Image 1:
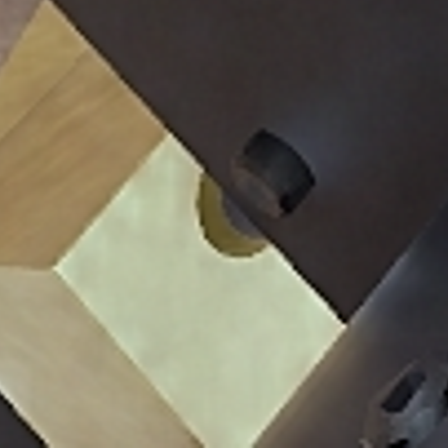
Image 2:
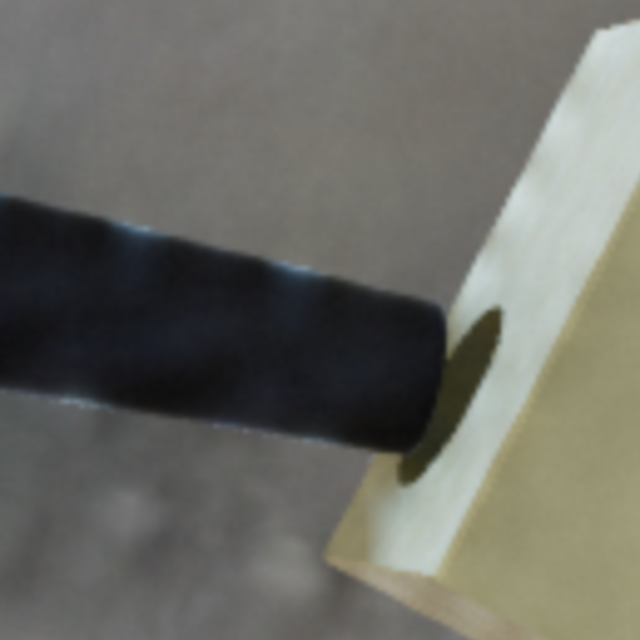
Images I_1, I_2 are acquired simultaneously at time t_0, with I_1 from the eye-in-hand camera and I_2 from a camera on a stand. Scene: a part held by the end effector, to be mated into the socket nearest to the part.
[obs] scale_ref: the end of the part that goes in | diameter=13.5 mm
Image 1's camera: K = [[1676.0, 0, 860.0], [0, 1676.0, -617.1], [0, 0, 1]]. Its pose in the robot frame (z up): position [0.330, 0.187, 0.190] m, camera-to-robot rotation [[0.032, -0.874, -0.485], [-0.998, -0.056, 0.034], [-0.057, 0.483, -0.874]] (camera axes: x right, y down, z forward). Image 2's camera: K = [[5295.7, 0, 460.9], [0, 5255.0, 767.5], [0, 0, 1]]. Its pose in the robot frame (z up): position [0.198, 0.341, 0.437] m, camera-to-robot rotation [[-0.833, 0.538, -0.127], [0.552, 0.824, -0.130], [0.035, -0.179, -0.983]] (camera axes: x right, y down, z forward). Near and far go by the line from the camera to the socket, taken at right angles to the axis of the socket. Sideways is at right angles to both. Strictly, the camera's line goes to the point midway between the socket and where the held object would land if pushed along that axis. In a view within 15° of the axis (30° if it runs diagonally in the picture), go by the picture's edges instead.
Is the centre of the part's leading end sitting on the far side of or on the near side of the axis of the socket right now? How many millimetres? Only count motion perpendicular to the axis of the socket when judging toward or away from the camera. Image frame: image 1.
Far side, 0.4 mm
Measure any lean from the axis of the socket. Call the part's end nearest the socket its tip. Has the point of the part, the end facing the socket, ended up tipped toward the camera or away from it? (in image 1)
Away from it
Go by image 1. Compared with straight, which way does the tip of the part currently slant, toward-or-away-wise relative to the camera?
Away from the camera
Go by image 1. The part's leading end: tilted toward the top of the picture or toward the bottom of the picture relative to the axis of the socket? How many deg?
Down, 12 degrees
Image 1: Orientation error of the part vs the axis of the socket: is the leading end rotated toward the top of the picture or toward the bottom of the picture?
Down
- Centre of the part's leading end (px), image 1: [261, 191]
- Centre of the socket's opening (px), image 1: [249, 191]
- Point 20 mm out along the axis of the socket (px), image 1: [351, 191]
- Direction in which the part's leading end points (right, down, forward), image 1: [-0.67, 0.50, 0.55]
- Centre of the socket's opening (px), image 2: [450, 396]
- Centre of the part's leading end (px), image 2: [429, 380]
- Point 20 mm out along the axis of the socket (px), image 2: [215, 268]
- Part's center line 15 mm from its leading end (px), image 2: [232, 340]
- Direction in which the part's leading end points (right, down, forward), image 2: [0.96, 0.18, 0.21]
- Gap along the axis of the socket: 1.9 mm
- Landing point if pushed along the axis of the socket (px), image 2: [451, 392]
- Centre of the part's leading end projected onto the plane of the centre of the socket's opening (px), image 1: [252, 190]
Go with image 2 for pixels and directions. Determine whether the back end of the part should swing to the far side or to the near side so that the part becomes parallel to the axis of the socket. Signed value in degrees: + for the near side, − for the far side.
1
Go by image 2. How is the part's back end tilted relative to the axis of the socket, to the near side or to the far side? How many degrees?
Far side, 1 degree
